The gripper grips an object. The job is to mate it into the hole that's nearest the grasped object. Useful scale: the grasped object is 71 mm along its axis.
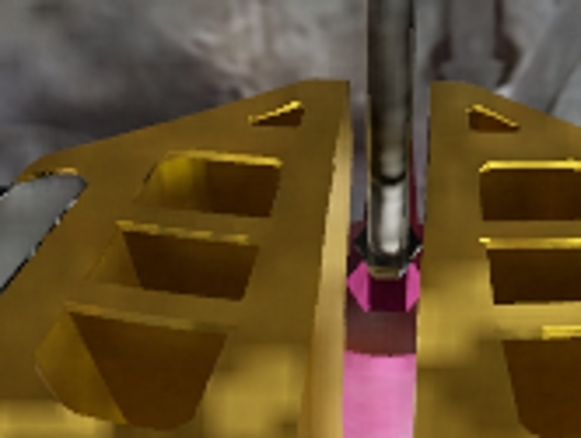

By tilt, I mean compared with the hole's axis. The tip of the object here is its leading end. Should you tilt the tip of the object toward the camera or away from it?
toward
